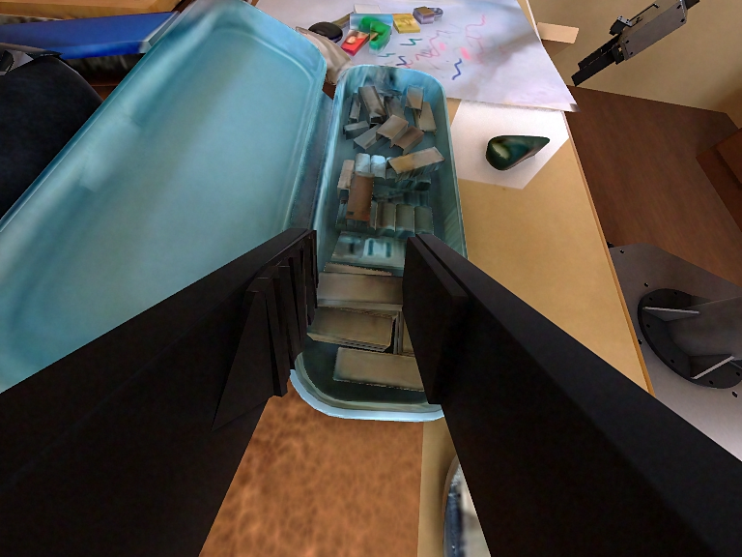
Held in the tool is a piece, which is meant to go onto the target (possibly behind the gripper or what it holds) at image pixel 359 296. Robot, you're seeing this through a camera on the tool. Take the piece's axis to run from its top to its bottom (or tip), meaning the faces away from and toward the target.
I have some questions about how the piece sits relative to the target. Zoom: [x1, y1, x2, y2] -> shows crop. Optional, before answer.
[300, 200, 480, 380]
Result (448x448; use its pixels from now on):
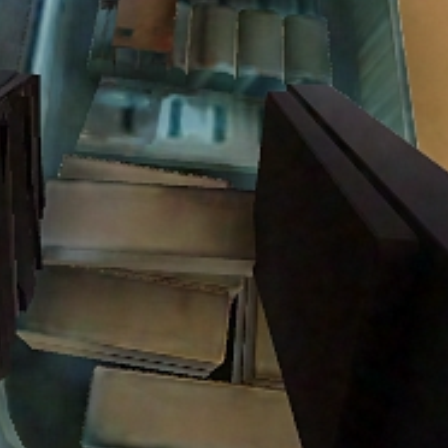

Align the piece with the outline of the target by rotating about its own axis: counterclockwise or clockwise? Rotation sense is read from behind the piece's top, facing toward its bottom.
Clockwise

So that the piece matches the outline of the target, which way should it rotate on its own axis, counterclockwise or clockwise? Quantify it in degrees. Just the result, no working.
6° clockwise

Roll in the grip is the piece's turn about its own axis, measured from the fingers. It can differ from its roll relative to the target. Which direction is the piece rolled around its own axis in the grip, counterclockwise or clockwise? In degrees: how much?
2° clockwise

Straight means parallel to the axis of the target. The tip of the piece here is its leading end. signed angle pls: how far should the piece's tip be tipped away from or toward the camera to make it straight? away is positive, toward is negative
+5°

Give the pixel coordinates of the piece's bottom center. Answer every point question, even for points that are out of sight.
[149, 235]

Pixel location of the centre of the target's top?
[146, 239]

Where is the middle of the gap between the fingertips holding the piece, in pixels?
[151, 173]

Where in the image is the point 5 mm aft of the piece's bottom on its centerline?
[150, 221]

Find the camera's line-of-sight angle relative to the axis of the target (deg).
19

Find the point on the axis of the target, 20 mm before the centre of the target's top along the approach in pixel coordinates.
[150, 190]

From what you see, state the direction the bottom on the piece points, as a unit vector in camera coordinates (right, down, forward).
[-0.06, 0.48, 0.87]

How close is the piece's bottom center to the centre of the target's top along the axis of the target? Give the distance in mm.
1.3 mm

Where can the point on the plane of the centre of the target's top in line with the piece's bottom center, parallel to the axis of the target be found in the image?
[149, 237]

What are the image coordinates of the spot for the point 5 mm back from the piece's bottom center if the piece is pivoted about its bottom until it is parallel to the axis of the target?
[150, 224]
